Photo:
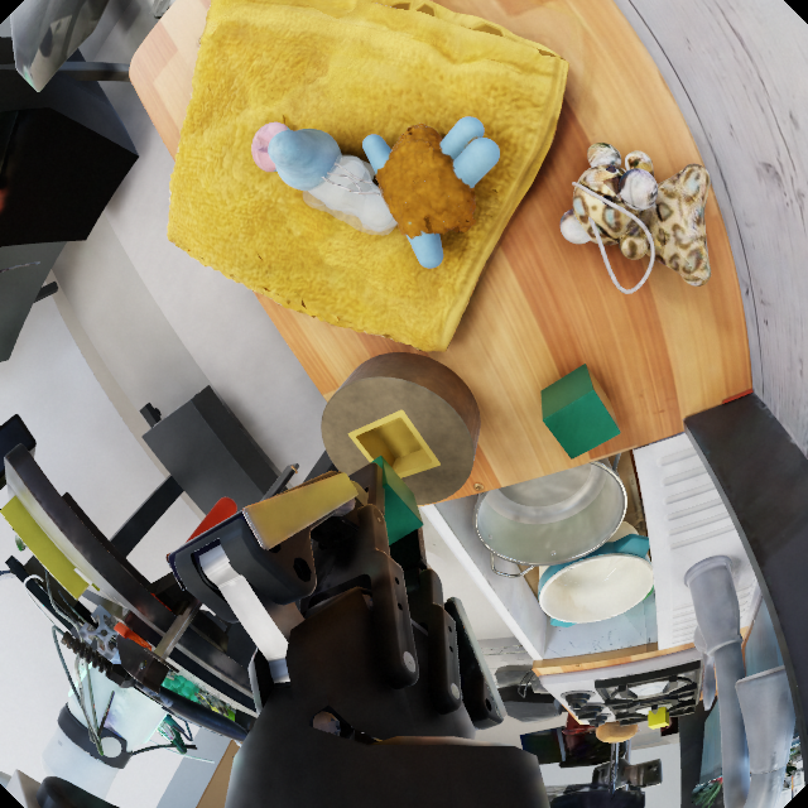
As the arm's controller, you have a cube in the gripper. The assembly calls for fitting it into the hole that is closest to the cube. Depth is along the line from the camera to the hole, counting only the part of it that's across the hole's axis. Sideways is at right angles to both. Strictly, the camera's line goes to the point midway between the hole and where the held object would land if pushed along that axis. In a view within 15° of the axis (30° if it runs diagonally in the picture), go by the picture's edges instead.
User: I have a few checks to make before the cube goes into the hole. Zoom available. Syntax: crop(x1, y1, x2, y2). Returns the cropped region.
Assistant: crop(300, 430, 470, 600)
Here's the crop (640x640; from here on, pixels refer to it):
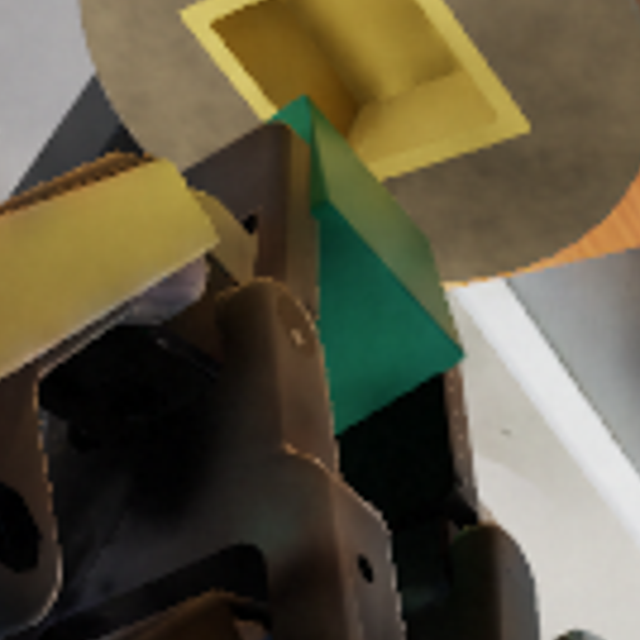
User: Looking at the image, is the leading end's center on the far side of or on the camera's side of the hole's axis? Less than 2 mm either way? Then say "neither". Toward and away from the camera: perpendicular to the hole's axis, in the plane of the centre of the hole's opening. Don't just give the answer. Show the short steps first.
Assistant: Leading end at (282, 226), hole at (352, 71)
Gap along the axis ≈ 23.3 mm
Pushed straight in, it lands at (333, 119)
Its miss has a component of 51.3 px away from the camera
Scale that way ≈ 5.0 px/mm
Offset = 51.3 / 5.0 = 10.3 mm
=> Far side
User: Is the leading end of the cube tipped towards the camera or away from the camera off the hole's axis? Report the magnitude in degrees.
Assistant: 23° away
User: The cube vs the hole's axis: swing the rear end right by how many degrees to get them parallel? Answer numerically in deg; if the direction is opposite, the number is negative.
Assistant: -16
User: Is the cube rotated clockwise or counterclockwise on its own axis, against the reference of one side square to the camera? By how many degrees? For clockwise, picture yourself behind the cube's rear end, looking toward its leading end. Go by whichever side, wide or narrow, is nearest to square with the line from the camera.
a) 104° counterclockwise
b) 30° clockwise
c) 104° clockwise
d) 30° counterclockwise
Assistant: d
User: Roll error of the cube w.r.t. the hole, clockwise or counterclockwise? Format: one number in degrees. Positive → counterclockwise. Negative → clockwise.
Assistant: 2
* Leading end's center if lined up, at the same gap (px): (300, 178)
